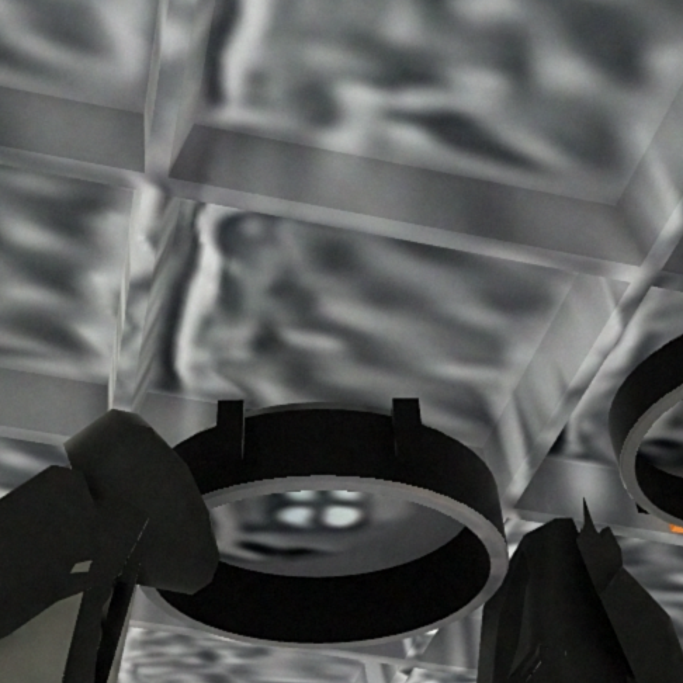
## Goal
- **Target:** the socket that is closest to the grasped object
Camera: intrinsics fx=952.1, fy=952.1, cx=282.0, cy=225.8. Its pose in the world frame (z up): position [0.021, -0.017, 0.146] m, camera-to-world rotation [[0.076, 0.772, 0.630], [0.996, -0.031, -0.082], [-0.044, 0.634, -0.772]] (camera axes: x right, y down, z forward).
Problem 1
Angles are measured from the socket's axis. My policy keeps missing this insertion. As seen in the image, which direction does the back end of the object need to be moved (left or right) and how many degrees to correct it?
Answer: Left, 2.1 degrees
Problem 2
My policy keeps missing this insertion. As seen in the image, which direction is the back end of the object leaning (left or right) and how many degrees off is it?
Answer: Right, 2.1 degrees
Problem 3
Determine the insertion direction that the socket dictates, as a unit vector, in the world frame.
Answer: [0.00, 0.00, -1.00]
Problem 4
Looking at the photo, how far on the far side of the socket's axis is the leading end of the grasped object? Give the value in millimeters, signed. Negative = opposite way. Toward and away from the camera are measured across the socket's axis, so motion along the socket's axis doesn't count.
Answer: -3.1
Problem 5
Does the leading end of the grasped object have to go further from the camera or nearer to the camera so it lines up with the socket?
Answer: further
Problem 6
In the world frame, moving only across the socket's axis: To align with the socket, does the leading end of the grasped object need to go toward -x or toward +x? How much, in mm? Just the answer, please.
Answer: +x, 3.3 mm
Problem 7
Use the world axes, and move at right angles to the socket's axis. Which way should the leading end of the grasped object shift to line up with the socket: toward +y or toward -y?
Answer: +y
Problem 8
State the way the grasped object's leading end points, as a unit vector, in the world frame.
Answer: [-0.10, -0.03, -0.99]
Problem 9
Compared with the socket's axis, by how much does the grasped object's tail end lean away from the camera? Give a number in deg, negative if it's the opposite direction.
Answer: +5.8
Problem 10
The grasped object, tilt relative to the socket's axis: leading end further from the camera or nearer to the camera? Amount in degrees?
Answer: nearer, 5.8°
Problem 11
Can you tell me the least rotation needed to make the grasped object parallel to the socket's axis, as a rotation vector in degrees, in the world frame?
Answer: [2, -6, 0]
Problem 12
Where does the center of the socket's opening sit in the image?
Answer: x=353, y=371
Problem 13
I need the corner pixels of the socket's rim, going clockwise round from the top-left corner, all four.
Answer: x=164, y=194, x=632, y=281, x=497, y=505, x=124, y=444
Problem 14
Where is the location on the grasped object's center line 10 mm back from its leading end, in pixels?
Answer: x=319, y=561
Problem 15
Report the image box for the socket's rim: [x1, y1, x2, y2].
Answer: [124, 194, 632, 505]
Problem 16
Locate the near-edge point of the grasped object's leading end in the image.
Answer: x=315, y=394
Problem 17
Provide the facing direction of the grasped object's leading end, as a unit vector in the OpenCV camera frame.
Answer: [0.00, -0.71, 0.71]
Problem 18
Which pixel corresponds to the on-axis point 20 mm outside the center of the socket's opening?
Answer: x=355, y=479
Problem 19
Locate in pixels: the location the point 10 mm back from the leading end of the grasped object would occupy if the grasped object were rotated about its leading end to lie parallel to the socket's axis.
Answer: x=316, y=557
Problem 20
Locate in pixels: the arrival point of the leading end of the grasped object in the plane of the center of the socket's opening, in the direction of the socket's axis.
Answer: x=319, y=357
